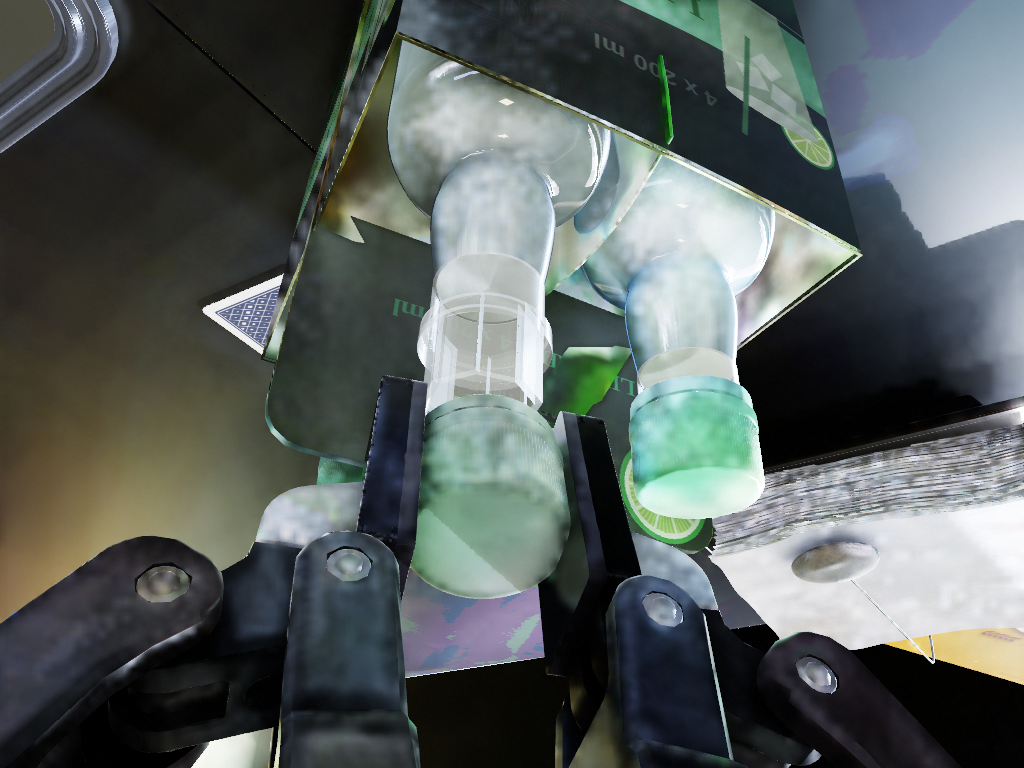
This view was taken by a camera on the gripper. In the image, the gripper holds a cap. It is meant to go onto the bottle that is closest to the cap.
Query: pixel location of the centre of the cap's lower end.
(482, 456)

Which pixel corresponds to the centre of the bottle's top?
(481, 403)

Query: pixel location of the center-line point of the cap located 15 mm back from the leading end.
(485, 518)

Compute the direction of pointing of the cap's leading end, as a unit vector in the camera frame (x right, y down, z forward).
[-0.05, -0.55, 0.84]

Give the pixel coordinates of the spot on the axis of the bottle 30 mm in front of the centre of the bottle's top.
(470, 572)

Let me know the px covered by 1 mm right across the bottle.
5.8

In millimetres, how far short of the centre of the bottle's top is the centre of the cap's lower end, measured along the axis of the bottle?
9.9 mm

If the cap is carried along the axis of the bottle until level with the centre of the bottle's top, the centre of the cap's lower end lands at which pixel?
(486, 405)

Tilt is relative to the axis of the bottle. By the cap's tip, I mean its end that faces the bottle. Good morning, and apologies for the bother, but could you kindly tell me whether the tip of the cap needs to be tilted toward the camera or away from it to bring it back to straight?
Toward

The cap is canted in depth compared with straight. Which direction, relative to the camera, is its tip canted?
Away from the camera

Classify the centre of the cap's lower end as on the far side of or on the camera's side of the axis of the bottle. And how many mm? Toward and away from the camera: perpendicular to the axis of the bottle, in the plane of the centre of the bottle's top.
0.5 mm to the far side
